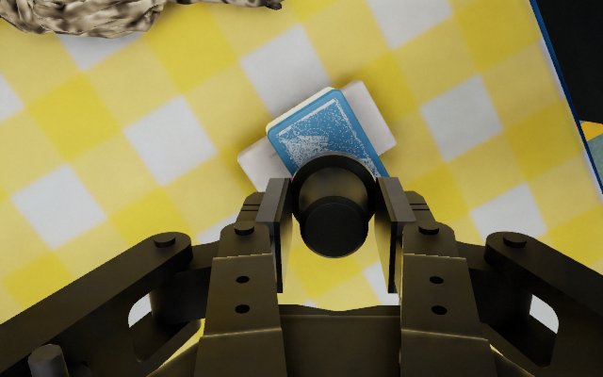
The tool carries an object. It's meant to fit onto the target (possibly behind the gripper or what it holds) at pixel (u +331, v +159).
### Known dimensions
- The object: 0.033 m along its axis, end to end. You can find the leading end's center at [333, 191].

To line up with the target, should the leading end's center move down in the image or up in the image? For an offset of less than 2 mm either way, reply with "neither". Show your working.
Leading end at [333, 191], target at [331, 159]
Gap along the axis ≈ 5.6 mm
Pushed straight on, it lands at [330, 187]
Its miss has a component of 28.4 px down in the image
Scale that way ≈ 2.64 px/mm
Offset = 28.4 / 2.64 = 10.8 mm
=> up

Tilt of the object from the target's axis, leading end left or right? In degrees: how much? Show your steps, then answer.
Leading end at [333, 191]
30 mm back along its center line: [334, 225]
If it were straight, that would be at [350, 218]
The difference has a component of 15.5 px left
At about 3.3 px/mm, that's 15.5 / 3.3 = 4.7 mm
Its tail end leans asin(4.7 / 30) = 9° that way, so its leading end points right
=> 9° right

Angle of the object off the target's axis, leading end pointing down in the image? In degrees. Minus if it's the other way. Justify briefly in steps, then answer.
Leading end at [333, 191]
30 mm back along its center line: [334, 225]
If it were straight, that would be at [350, 218]
The difference has a component of 7.4 px down in the image
At about 3.17 px/mm, that's 7.4 / 3.17 = 2.3 mm
Its tail end leans asin(2.3 / 30) = 4° that way, so its leading end points up in the image
=> -4
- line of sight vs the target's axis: 15°
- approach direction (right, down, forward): [-0.10, -0.26, 0.96]
